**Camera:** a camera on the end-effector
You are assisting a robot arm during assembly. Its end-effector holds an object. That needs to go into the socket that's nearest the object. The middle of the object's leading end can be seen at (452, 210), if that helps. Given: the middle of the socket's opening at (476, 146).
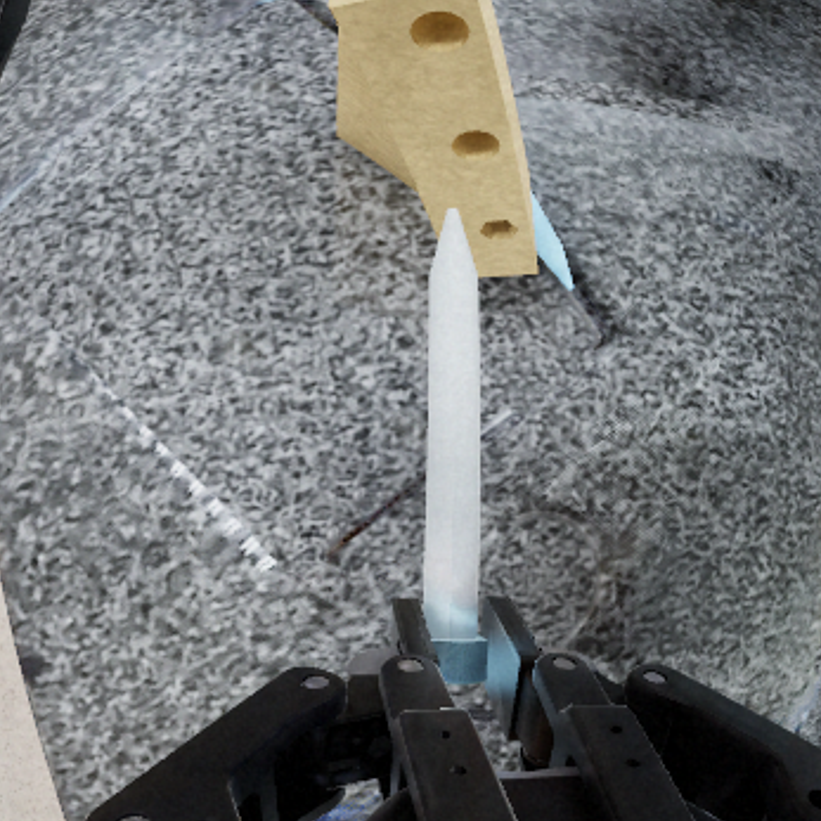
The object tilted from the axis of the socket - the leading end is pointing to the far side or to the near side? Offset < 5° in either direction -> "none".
Near side

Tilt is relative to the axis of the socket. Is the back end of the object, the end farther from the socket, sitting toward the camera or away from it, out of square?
Away from it
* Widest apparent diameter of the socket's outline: 49 px
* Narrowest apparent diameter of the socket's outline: 30 px
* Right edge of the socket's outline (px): (500, 146)
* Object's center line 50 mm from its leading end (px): (454, 367)
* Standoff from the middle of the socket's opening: 29 mm
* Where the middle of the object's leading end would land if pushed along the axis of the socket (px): (450, 141)
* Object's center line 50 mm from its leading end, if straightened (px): (455, 360)
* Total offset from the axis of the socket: 8 mm
